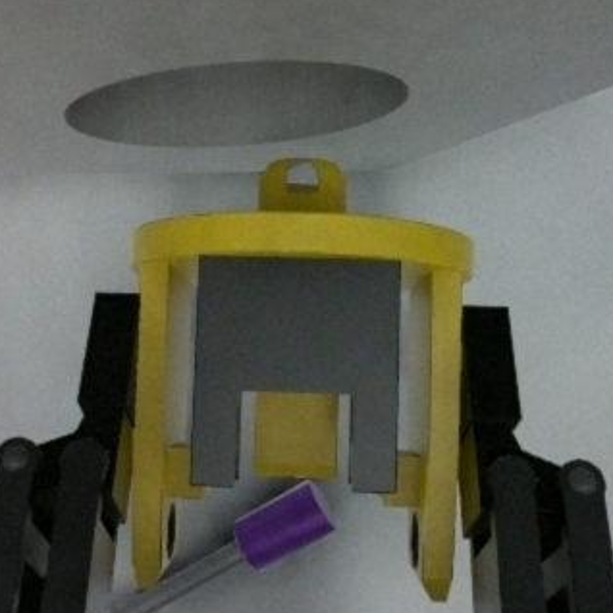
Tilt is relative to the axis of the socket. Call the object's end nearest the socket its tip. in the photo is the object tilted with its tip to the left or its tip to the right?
right
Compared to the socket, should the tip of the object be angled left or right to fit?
Left.
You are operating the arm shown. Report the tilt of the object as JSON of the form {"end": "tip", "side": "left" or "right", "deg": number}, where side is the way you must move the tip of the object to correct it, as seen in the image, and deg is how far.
{"end": "tip", "side": "left", "deg": 6}
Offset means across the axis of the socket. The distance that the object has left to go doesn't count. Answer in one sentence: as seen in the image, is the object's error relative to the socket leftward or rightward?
Its error is rightward.
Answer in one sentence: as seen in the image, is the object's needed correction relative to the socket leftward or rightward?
Its needed correction is leftward.
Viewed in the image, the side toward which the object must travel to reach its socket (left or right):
Left
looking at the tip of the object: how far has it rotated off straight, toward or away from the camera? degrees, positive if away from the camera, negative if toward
+4°
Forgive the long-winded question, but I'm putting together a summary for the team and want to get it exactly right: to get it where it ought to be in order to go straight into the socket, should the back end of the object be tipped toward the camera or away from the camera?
Away
